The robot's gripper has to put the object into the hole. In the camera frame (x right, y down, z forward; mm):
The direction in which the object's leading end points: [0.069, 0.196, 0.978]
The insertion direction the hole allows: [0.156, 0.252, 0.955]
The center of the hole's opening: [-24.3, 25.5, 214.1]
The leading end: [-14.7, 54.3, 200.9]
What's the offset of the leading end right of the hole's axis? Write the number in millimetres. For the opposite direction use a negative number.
10.3
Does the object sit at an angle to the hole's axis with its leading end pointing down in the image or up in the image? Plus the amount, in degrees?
Up, 3°
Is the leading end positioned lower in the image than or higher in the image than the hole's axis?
Lower
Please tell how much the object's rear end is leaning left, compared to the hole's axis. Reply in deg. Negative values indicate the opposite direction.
-5
